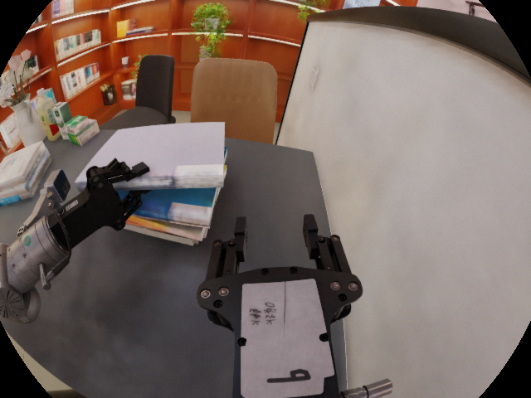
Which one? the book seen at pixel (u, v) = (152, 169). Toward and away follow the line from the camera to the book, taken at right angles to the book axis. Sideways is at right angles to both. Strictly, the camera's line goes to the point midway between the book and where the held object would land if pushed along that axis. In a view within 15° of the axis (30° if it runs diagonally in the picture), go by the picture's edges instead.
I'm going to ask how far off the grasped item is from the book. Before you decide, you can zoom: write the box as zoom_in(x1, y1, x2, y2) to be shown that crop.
zoom_in(60, 20, 300, 260)
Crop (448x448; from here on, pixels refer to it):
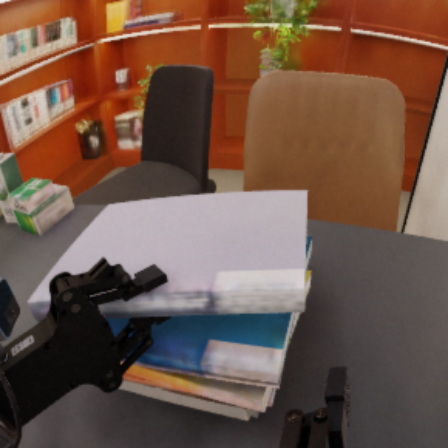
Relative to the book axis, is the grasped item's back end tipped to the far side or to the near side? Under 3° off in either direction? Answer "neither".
Far side
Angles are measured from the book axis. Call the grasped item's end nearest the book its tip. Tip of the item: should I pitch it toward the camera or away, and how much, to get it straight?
Away, 7°
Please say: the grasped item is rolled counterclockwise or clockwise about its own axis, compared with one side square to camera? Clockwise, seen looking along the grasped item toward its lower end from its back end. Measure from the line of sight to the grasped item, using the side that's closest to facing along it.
Clockwise
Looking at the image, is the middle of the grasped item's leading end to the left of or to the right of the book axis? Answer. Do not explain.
Right
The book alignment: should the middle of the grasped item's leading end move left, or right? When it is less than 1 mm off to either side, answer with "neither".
Left
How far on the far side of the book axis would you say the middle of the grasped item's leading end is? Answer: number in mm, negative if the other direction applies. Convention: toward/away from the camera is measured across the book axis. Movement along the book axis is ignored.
8.5
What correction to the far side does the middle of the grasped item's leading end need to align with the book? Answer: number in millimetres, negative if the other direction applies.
-8.5
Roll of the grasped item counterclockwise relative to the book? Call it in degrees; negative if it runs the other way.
9
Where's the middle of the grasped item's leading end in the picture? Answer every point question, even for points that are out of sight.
(180, 254)
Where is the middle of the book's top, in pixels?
(173, 278)
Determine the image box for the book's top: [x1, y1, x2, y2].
[36, 221, 313, 374]
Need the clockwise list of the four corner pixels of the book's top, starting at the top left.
(118, 221), (313, 236), (277, 374), (36, 333)
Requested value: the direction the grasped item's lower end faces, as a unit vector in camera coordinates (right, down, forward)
[-0.11, 0.73, 0.68]
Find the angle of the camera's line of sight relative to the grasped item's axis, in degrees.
61°
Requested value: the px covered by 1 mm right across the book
1.1
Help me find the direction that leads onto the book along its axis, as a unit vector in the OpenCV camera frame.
[-0.17, 0.64, 0.75]
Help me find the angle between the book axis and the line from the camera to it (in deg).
51°
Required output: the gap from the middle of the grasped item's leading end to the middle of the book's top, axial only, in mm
17.5 mm
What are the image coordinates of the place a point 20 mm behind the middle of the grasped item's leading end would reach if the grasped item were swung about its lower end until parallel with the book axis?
(176, 235)
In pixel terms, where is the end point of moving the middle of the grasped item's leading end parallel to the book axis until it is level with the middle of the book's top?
(184, 269)
